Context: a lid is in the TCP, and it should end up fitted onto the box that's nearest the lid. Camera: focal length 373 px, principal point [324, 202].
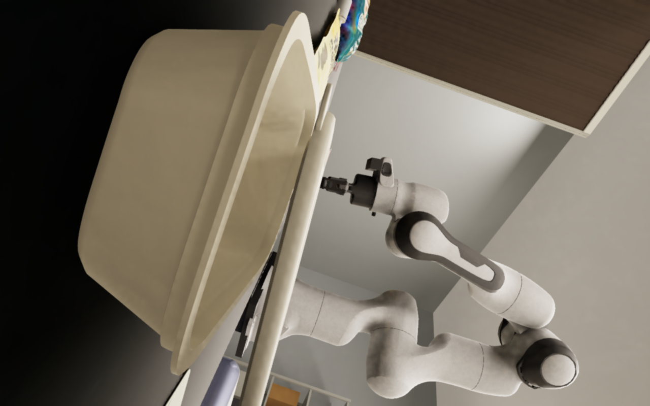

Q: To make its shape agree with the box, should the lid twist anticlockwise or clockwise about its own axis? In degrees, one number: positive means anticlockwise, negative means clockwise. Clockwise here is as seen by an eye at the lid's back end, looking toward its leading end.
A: -2

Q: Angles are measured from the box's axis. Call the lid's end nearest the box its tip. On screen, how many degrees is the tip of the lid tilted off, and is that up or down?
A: 5°, down

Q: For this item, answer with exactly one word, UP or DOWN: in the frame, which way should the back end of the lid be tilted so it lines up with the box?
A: DOWN

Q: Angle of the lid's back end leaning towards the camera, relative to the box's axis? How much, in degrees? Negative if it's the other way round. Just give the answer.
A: 0

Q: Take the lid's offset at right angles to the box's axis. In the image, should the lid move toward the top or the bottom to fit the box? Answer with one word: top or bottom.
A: top

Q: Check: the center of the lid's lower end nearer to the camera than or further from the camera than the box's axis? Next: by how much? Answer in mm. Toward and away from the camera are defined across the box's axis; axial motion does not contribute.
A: Unclear from this view: probably between 2.0 mm nearer and 14.0 mm further. I'd look again from closer, or from another side.

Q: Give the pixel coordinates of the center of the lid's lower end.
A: [291, 242]

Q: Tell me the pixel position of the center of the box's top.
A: [277, 190]

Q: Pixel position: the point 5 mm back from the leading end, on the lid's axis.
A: [300, 244]

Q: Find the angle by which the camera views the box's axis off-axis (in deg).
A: 83

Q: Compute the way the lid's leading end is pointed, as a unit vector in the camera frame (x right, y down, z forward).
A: [-0.97, -0.25, -0.02]

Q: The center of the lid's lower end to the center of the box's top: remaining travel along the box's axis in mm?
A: 15.5 mm

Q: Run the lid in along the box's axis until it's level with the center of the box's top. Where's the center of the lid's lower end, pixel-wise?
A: [263, 232]

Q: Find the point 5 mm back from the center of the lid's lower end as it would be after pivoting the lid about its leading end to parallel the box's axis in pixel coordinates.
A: [300, 245]
